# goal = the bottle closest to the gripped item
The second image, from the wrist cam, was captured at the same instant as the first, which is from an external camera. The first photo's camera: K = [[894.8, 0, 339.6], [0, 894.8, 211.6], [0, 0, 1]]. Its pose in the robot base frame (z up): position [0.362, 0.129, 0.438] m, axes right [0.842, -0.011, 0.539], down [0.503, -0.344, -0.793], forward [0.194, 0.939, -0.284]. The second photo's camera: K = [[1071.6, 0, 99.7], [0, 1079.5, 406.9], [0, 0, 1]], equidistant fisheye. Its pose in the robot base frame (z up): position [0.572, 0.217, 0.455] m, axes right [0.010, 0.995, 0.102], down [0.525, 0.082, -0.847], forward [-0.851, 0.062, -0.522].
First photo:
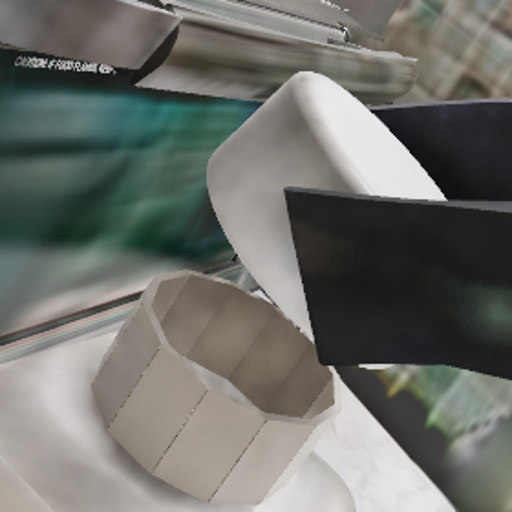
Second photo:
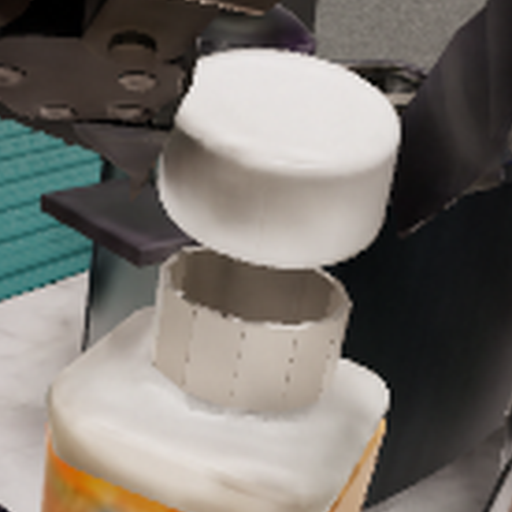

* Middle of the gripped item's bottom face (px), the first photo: (302, 259)
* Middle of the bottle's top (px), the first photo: (247, 342)
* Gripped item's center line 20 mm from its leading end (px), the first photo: (398, 178)
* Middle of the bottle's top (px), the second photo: (256, 283)
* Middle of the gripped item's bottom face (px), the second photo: (270, 199)
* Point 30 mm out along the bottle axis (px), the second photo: (282, 133)
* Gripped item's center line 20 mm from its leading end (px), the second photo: (287, 105)
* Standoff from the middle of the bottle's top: 17 mm
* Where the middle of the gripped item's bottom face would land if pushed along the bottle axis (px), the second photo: (255, 282)
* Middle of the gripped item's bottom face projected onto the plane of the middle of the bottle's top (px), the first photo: (246, 342)
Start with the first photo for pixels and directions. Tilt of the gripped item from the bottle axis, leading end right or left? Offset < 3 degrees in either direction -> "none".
Left
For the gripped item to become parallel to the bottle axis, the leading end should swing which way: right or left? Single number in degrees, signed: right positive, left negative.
+15
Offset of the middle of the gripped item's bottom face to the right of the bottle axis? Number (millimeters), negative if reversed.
0
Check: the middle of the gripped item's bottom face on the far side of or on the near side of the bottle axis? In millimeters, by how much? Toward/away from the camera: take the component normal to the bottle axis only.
0 mm
